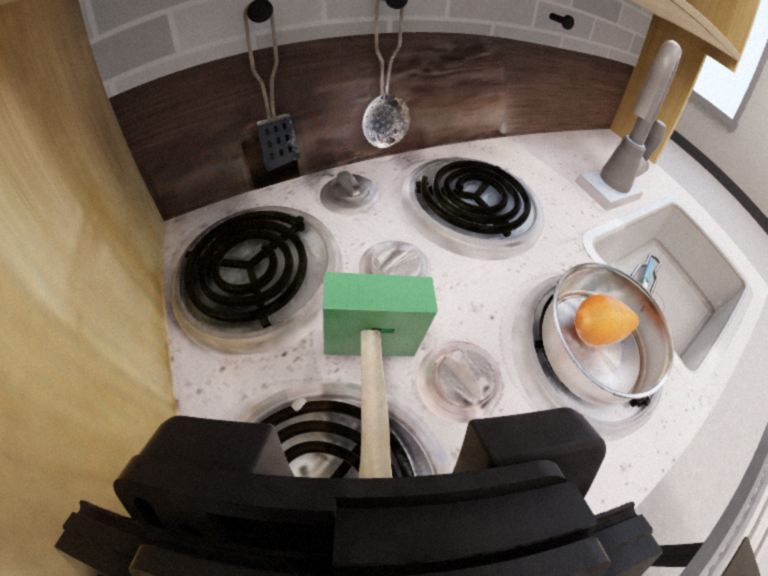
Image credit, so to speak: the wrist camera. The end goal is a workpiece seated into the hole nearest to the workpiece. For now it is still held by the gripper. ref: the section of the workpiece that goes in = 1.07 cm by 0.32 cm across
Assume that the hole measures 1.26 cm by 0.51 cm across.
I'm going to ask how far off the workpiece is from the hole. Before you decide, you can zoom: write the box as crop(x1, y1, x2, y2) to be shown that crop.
crop(310, 300, 420, 410)
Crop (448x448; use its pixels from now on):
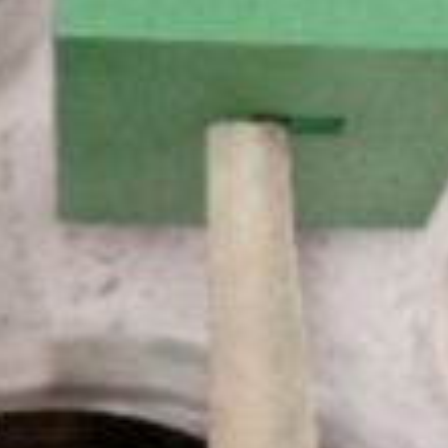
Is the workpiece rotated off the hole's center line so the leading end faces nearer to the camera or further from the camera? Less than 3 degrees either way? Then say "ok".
ok
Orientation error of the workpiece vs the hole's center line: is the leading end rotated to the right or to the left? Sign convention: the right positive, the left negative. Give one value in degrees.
0.8
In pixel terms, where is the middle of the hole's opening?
[296, 125]
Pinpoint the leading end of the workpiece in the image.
[246, 128]
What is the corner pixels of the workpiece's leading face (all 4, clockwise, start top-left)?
[206, 123], [284, 120], [285, 132], [208, 135]
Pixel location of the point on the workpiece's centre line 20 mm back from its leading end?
[248, 267]
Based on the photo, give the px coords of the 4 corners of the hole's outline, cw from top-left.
[250, 114], [346, 117], [340, 136], [246, 133]
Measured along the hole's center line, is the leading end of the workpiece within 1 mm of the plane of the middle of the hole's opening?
Yes
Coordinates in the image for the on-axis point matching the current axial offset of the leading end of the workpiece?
[296, 128]
